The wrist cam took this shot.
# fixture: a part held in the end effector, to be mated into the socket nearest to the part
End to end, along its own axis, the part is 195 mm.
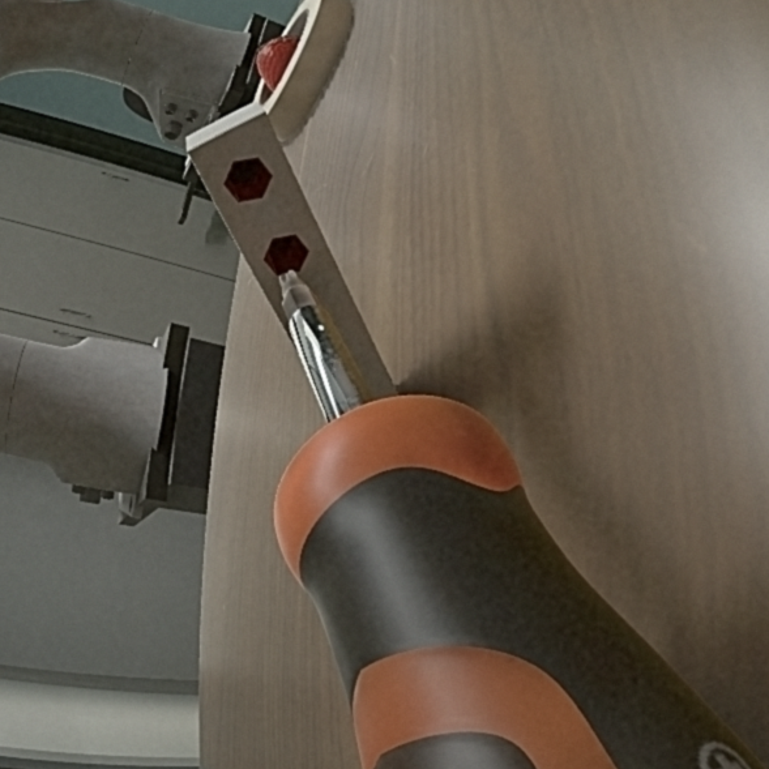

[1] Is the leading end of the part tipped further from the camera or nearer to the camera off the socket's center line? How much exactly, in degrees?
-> 1° nearer
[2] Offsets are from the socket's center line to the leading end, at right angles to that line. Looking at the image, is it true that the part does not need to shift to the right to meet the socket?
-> No
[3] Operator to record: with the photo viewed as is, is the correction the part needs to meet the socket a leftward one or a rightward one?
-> Rightward
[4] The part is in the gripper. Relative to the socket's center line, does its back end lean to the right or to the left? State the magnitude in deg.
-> 0°
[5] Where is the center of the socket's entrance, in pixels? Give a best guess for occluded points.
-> (286, 255)
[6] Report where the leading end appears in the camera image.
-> (287, 275)
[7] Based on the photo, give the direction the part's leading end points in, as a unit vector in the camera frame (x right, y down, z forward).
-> [-0.39, -0.56, 0.74]
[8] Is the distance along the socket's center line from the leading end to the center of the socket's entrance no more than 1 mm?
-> no
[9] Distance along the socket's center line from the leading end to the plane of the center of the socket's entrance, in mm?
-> 11 mm
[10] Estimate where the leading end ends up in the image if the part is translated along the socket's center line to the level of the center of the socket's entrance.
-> (279, 258)
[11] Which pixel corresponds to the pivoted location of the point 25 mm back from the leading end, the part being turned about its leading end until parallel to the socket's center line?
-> (309, 323)
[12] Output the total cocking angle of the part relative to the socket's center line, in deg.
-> 1
